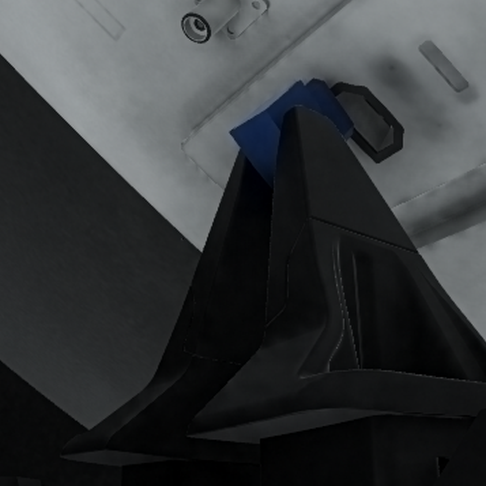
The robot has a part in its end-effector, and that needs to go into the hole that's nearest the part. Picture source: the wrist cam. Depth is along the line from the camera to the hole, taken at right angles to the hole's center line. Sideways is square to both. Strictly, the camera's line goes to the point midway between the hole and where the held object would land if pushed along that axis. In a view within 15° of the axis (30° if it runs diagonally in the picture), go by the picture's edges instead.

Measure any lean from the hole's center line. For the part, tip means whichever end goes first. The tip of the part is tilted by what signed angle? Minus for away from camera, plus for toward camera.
-8°
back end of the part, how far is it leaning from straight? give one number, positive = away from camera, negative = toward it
-8°
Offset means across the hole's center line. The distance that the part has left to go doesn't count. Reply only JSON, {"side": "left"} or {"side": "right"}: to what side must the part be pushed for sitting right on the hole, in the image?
{"side": "right"}
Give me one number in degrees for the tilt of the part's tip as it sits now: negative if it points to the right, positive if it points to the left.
-6°
